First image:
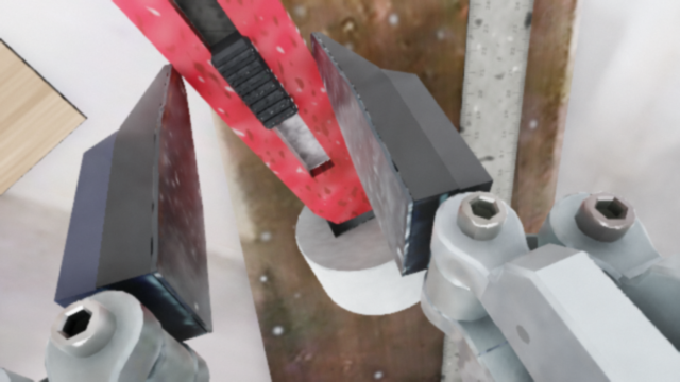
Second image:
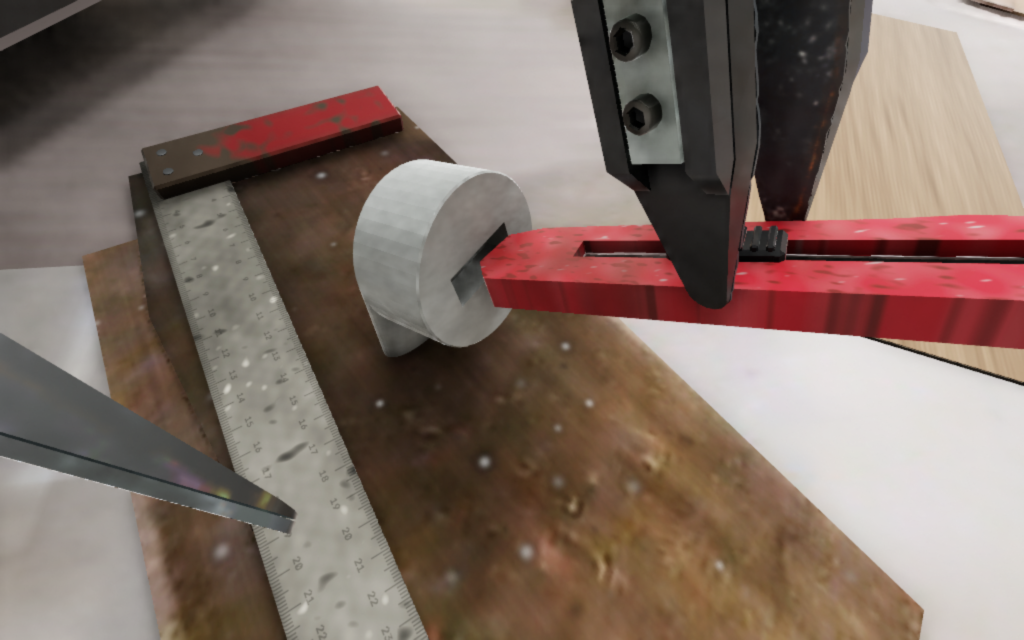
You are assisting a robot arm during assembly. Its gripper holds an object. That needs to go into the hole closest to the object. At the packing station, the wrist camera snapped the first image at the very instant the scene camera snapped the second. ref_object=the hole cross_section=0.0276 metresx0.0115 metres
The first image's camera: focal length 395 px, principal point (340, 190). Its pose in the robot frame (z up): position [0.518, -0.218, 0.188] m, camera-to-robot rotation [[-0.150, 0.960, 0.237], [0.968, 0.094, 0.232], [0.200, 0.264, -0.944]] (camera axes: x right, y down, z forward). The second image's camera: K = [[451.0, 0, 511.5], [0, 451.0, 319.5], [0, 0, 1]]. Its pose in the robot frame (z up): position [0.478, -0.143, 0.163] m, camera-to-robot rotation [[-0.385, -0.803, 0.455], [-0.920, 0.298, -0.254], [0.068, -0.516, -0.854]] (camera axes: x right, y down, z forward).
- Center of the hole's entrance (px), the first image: (363, 210)
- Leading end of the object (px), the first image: (360, 203)
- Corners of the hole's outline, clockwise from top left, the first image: (325, 219), (389, 185), (402, 202), (335, 237)
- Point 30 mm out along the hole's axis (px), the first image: (336, 148)
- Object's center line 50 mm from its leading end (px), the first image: (292, 108)
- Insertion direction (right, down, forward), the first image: [0.33, 0.71, 0.62]
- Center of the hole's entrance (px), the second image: (483, 263)
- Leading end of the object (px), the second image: (493, 266)
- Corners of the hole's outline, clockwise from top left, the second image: (504, 221), (512, 249), (462, 306), (450, 279)
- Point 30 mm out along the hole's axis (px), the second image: (568, 289)
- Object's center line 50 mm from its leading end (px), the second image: (661, 272)
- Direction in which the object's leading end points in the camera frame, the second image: [-0.85, -0.09, 0.52]
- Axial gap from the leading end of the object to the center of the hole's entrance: 3.9 mm
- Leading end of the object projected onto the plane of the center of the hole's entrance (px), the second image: (483, 263)
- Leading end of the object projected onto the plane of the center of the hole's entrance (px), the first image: (363, 211)

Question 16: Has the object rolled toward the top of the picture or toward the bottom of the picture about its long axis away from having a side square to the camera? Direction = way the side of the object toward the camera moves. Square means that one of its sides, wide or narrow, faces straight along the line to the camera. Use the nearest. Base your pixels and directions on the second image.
Down

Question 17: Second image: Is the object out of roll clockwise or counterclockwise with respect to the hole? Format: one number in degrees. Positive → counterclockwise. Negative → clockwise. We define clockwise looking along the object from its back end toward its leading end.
-8

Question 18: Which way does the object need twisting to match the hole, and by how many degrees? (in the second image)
Counterclockwise, 8°

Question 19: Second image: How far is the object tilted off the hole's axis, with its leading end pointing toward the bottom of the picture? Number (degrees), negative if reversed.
+12

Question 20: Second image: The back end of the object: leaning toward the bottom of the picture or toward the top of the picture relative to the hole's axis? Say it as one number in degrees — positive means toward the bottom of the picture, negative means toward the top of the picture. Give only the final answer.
-12

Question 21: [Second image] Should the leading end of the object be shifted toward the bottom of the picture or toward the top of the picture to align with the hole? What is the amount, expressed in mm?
0.0 mm

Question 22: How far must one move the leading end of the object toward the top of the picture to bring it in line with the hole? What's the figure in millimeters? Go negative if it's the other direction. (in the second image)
0.0

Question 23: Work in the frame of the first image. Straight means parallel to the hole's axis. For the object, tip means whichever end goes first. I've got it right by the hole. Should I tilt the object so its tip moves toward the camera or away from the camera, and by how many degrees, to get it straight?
Tip toward the camera, 9°
